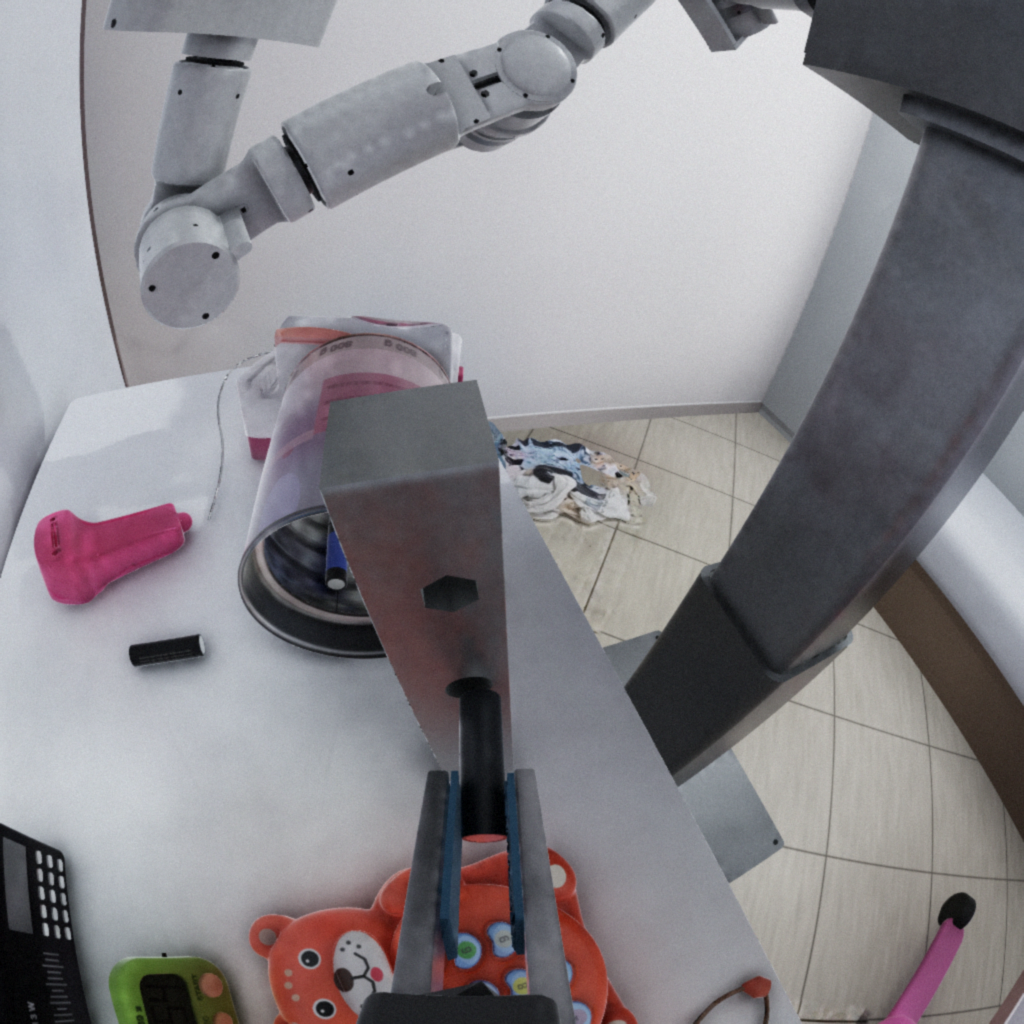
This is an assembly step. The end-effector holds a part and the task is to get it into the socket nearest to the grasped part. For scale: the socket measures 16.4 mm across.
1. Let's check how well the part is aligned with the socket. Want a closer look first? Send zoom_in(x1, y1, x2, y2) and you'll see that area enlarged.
zoom_in(370, 630, 600, 860)
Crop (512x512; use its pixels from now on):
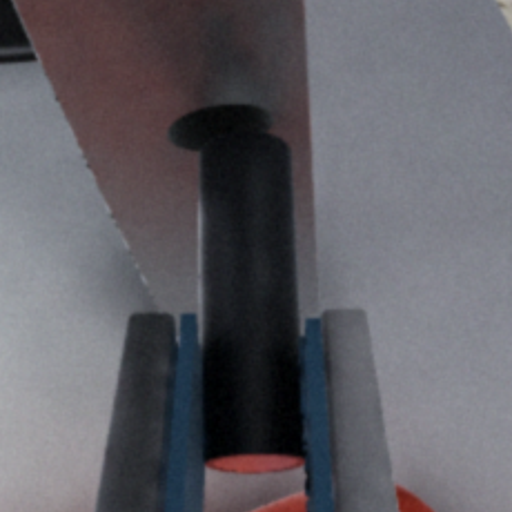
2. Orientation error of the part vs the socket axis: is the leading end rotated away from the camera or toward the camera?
away
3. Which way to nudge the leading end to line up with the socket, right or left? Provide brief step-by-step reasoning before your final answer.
Leading end at (245, 143), socket at (220, 128)
Gap along the axis ≈ 2.9 mm
Pushed straight in, it lands at (242, 126)
Its miss has a component of 21.5 px right
Scale that way ≈ 6.49 px/mm
Offset = 21.5 / 6.49 = 3.3 mm
Answer: left
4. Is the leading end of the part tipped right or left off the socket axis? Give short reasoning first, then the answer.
Leading end at (245, 143)
50 mm back along its center line: (255, 461)
If it were straight, that would be at (307, 459)
The difference has a component of 50.8 px left
At about 7.48 px/mm, that's 50.8 / 7.48 = 6.8 mm
Its tail end leans asin(6.8 / 50) = 8° that way, so its leading end points right
Answer: right
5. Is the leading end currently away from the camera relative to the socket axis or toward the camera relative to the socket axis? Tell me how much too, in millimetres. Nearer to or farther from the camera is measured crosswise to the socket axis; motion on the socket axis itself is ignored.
away, 0.6 mm
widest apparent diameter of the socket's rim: 107 px
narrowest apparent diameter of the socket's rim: 45 px
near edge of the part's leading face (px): (242, 122)
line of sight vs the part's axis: 62°
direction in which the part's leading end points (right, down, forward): [-0.06, -0.67, 0.74]
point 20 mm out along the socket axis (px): (241, 248)
